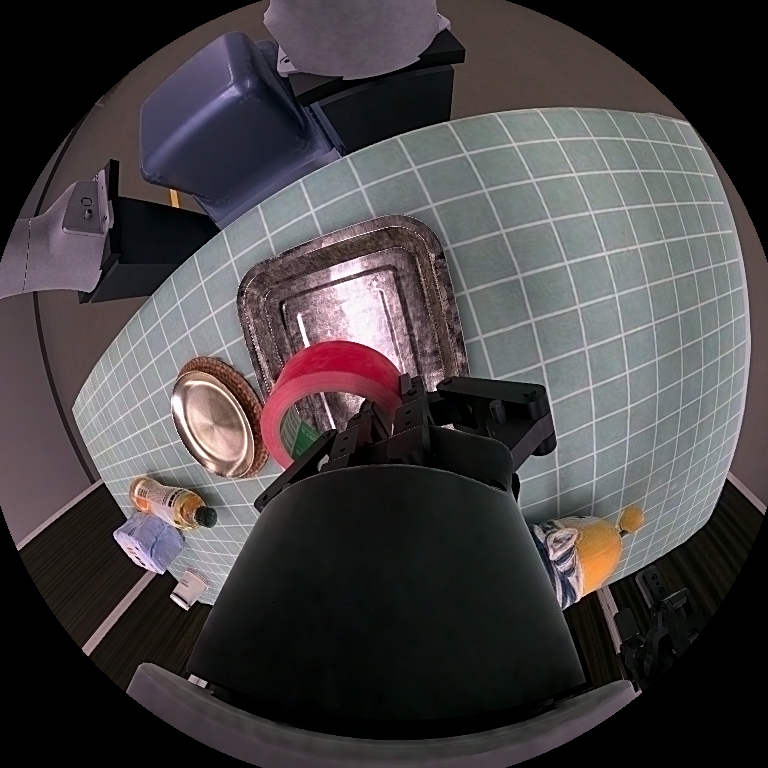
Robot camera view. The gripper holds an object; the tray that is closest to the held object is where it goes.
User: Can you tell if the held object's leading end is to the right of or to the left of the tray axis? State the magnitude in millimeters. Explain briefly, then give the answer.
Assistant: Leading end at (341, 402), tray at (356, 387)
Gap along the axis ≈ 22.6 mm
Pushed straight in, it lands at (349, 392)
Its miss has a component of 6.6 px to the left
Scale that way ≈ 1.16 px/mm
Offset = 6.6 / 1.16 = 5.7 mm
Final answer: 5.7 mm left
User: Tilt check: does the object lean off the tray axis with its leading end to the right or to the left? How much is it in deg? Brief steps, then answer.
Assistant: Leading end at (341, 402)
30 mm back along its center line: (338, 427)
If it were straight, that would be at (328, 418)
The difference has a component of 8.7 px to the right
At about 1.41 px/mm, that's 8.7 / 1.41 = 6.2 mm
Its back end leans asin(6.2 / 30) = 12° that way, so its leading end points to the left
Final answer: 12 degrees left
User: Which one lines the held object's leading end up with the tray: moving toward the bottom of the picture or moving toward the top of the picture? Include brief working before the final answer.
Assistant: Leading end at (341, 402), tray at (356, 387)
Gap along the axis ≈ 22.6 mm
Pushed straight in, it lands at (349, 392)
Its miss has a component of 5.3 px toward the bottom of the picture
Scale that way ≈ 1.14 px/mm
Offset = 5.3 / 1.14 = 4.6 mm
Final answer: Up
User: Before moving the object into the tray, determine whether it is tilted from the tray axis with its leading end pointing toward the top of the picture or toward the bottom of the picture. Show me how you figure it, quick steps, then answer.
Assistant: Leading end at (341, 402)
30 mm back along its center line: (338, 427)
If it were straight, that would be at (328, 418)
The difference has a component of 9.8 px toward the bottom of the picture
At about 1.35 px/mm, that's 9.8 / 1.35 = 7.3 mm
Its back end leans asin(7.3 / 30) = 14° that way, so its leading end points toward the top of the picture
Final answer: Up
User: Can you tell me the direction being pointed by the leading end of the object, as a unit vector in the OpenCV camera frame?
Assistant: [-0.06, -0.52, 0.85]
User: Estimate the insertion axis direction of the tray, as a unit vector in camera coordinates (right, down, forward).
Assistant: [0.15, -0.30, 0.94]
